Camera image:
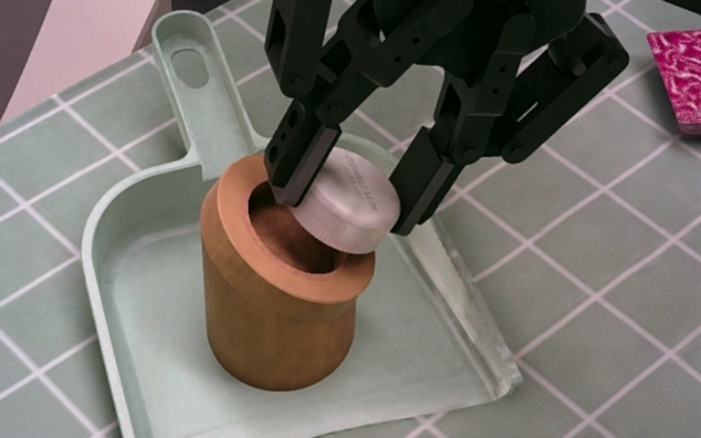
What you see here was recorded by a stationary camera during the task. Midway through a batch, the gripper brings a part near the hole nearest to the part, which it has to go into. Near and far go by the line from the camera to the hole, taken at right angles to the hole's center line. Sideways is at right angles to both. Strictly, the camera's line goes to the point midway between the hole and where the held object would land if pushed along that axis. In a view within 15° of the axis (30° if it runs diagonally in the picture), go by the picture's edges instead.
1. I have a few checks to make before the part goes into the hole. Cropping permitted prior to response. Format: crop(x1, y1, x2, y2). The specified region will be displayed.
crop(230, 70, 470, 310)
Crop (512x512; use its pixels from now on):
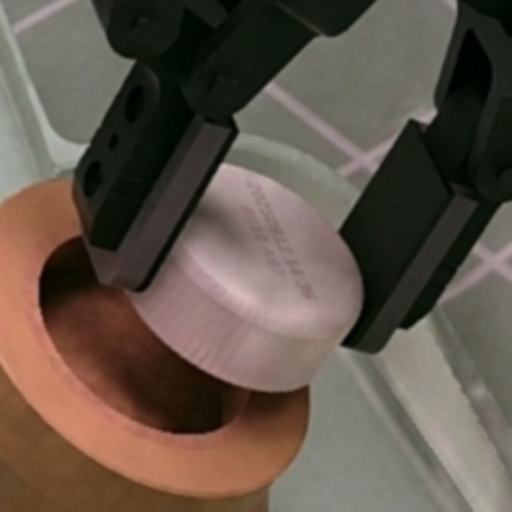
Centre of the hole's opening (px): x=146, y=332

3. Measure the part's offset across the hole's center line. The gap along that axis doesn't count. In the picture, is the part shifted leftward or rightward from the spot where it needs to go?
It's shifted rightward.

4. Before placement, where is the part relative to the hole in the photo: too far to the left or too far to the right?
It's too far to the right.

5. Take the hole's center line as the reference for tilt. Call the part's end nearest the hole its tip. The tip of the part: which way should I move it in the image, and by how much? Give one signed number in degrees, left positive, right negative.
5°

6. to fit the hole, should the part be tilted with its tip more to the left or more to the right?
left
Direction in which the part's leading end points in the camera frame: [-0.49, 0.69, 0.53]
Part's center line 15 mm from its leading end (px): x=263, y=245

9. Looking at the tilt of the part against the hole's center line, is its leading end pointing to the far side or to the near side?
Near side

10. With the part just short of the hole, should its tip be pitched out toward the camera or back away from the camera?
Back away from the camera
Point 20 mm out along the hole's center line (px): x=206, y=263

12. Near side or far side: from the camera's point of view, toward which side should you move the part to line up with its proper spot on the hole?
Near side

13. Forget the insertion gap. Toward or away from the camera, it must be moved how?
Toward the camera
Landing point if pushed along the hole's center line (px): x=202, y=325
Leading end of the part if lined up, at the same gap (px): x=165, y=311
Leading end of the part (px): x=220, y=305
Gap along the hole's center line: 6.2 mm
